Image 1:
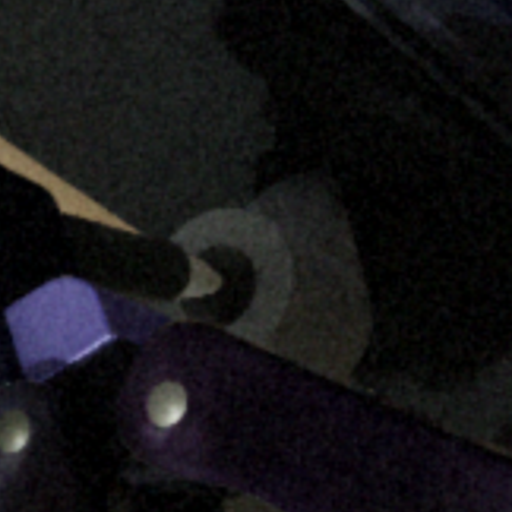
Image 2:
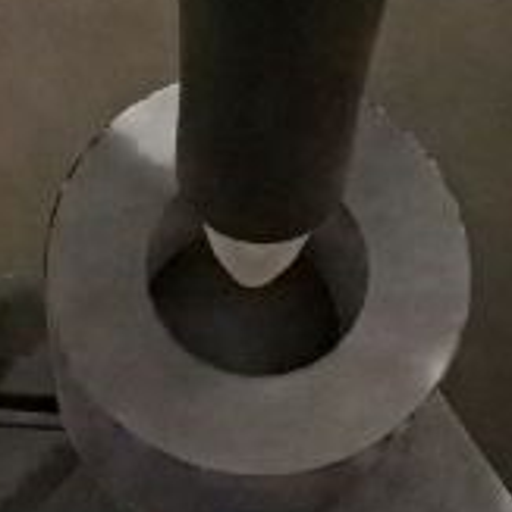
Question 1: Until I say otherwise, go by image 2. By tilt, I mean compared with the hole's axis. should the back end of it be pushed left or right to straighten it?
right
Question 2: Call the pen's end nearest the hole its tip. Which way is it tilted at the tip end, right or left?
right
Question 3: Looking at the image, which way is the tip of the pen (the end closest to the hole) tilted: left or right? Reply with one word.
right
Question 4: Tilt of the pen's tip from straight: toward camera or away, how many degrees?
Toward, 6°
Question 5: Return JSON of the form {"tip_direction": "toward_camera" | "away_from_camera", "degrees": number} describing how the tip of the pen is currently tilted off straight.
{"tip_direction": "toward_camera", "degrees": 6}
